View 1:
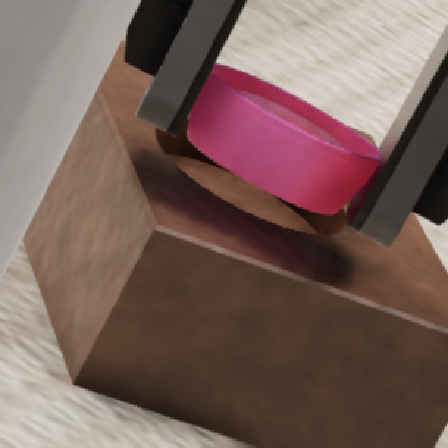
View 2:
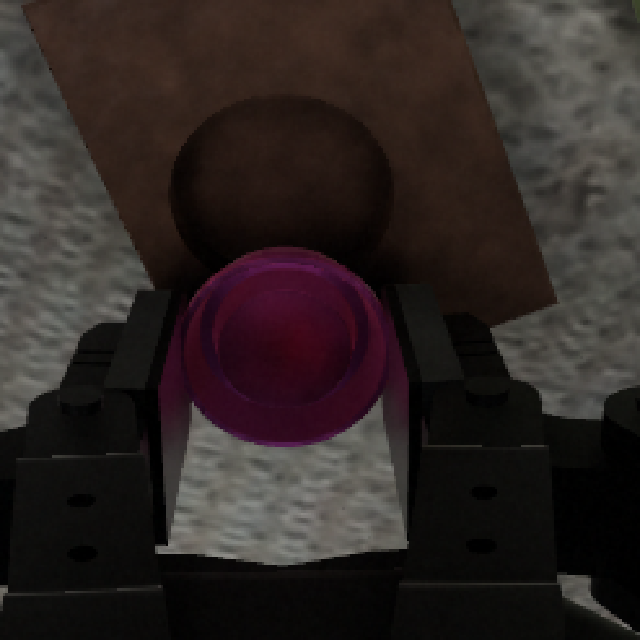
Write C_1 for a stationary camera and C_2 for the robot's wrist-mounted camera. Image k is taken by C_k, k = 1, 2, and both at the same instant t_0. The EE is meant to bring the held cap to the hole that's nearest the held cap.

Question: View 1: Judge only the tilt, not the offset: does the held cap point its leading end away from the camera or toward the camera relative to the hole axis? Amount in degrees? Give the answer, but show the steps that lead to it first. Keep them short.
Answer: If it were straight, the held cap would be seen about 72° from end-on
It's seen about 81° from end-on
Its tail end leans 81 - 72 = 9° away from the camera, so its leading end points toward the camera
Answer: toward, 9°

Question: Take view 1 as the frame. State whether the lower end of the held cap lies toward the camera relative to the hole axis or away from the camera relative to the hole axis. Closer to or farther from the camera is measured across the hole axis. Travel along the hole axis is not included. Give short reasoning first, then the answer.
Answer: View 1: leading end at (260,174), hole at (251,175)
View 2: leading end at (284,325), hole at (281,197)
Let g be the gap along the axis, d the offset away from view 1's camera, and s the offset to the right in view 1
s ≈ 1.1 mm
In view 1 it looks 0.9 mm out along the axis: 0.95 g + 0.31 d = 0.9
In view 2 it looks 18.9 mm out along the axis: 0.46 g - 0.89 d + 0.01 s = 18.9
Solving: g = 6.7 mm, d = -17.7 mm
Answer: toward

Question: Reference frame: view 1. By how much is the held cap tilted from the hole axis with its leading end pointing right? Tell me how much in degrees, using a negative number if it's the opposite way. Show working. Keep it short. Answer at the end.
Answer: Leading end at (260,174)
10 mm back along its center line: (292,114)
If it were straight, that would be at (291,116)
The difference has a component of 0.5 px right
At about 6.8 px/mm, that's 0.5 / 6.8 = 0.1 mm
Its tail end leans asin(0.1 / 10) = 1° that way, so its leading end points left
Answer: -1
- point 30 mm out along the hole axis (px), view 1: (340,8)
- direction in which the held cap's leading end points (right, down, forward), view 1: [-0.48, 0.87, 0.11]
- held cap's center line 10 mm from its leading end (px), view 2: (284,353)
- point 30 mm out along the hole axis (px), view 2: (278,307)
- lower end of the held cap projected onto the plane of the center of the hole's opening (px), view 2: (285,301)
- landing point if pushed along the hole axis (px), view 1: (240,212)

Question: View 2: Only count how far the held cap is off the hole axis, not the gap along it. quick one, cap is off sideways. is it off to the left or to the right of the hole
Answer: to the right

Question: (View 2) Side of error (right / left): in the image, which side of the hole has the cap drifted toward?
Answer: Right
